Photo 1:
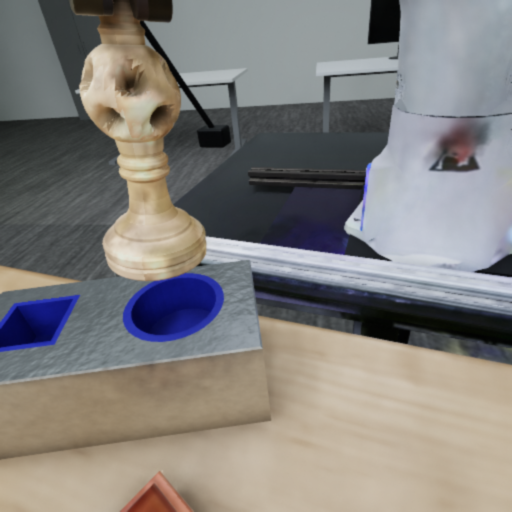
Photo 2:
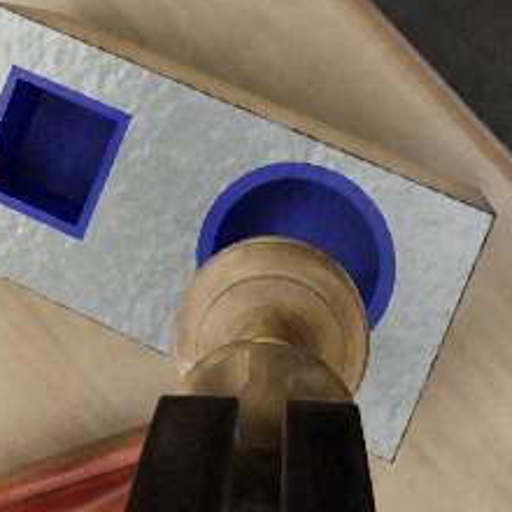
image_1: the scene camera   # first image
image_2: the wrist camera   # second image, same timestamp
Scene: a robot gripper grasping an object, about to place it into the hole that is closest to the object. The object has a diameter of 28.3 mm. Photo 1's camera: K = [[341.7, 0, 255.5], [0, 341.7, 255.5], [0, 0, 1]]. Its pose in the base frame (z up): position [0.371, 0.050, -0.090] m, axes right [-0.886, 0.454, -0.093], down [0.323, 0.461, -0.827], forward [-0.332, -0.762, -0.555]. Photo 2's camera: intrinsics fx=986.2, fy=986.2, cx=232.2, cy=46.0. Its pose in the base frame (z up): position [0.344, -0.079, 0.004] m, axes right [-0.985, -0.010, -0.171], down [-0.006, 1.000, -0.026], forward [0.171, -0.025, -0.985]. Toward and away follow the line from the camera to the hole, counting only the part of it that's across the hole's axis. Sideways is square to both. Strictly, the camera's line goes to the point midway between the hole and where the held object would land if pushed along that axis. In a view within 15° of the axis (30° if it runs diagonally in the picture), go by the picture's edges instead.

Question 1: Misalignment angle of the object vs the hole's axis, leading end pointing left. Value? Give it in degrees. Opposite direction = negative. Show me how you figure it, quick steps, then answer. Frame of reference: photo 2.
Leading end at (271, 328)
50 mm back along its center line: (262, 476)
If it were straight, that would be at (205, 457)
The difference has a component of 56.6 px right
At about 9.96 px/mm, that's 56.6 / 9.96 = 5.7 mm
Its rear end leans asin(5.7 / 50) = 7° that way, so its leading end points left
So: 7
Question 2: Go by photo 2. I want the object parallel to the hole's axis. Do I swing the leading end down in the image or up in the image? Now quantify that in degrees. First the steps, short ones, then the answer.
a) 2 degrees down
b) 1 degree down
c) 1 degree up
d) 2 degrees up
Leading end at (271, 328)
50 mm back along its center line: (262, 476)
If it were straight, that would be at (205, 457)
The difference has a component of 16.9 px down in the image
At about 10.2 px/mm, that's 16.9 / 10.2 = 1.7 mm
Its rear end leans asin(1.7 / 50) = 2° that way, so its leading end points up in the image
So: a
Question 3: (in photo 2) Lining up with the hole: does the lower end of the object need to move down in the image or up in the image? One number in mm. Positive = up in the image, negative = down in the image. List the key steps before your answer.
Leading end at (271, 328), hole at (294, 262)
Gap along the axis ≈ 23.9 mm
Pushed straight in, it lands at (290, 293)
Its miss has a component of 31.4 px down in the image
Scale that way ≈ 5.8 px/mm
Offset = 31.4 / 5.8 = 5.4 mm
So: 5.4
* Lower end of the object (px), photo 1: (158, 254)
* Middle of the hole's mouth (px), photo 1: (174, 303)
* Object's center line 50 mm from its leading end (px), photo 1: (128, 59)
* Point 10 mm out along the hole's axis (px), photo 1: (167, 280)
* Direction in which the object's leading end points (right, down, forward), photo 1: [-0.02, 0.84, 0.54]
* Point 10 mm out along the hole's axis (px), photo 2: (287, 273)
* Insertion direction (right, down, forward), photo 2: [0.17, 0.03, 0.98]
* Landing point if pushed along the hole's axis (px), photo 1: (176, 313)
